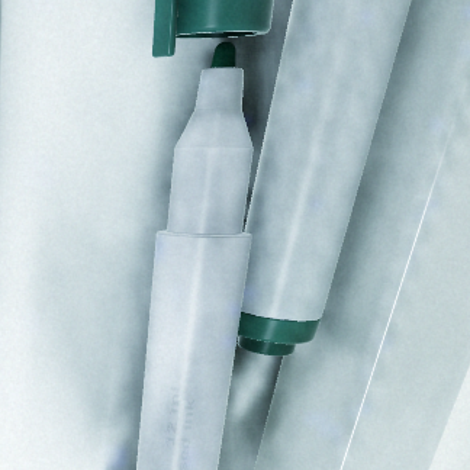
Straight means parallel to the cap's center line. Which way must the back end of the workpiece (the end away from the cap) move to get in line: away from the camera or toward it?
Away from the camera
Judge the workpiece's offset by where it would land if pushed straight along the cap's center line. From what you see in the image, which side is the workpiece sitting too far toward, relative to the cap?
The right
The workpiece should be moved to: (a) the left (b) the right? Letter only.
a
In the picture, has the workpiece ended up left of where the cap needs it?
No
